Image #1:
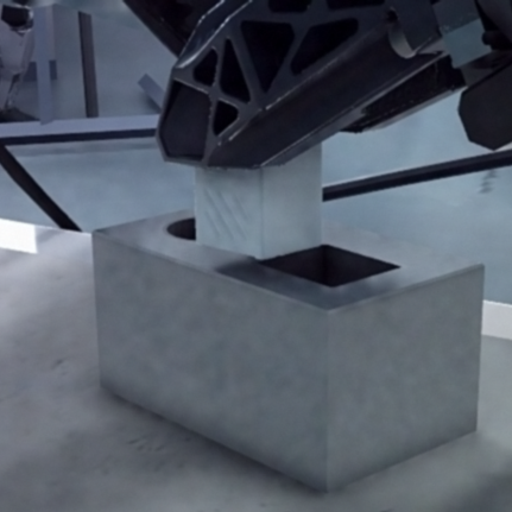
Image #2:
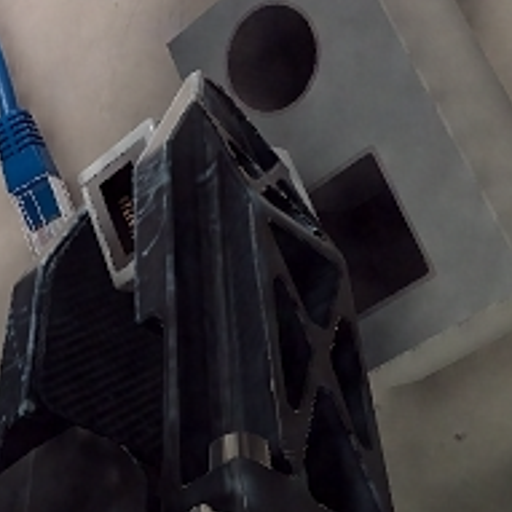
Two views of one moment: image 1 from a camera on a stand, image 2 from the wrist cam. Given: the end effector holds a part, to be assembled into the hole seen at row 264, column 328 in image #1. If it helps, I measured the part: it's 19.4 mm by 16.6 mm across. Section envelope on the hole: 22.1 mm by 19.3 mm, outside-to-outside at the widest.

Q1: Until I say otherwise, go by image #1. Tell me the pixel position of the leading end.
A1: [259, 245]
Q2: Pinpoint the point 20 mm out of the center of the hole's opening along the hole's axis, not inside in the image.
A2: [329, 164]
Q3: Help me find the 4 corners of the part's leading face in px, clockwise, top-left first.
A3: [194, 245], [256, 231], [324, 246], [261, 260]
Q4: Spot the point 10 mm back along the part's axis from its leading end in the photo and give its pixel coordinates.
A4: [258, 194]
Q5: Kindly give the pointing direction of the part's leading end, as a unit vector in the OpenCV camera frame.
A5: [0.02, 0.95, 0.31]
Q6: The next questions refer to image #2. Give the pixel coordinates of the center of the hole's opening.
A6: [354, 238]
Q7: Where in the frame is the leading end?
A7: [273, 222]
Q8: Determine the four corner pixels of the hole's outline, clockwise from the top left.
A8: [286, 208], [371, 150], [430, 272], [338, 326]
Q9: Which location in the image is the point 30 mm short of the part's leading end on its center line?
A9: [154, 206]
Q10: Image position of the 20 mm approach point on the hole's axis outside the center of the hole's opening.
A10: [285, 238]
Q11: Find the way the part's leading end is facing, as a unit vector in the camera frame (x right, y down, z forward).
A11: [0.58, 0.15, 0.80]
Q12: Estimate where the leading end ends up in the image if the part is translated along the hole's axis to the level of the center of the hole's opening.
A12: [288, 223]
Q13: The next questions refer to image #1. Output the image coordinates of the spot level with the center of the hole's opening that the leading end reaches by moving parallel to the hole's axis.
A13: [259, 266]
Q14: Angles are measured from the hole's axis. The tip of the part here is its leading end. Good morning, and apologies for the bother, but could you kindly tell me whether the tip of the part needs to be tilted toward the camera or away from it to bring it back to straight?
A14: Away
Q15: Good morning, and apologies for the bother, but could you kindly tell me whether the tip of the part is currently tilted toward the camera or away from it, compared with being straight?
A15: Toward
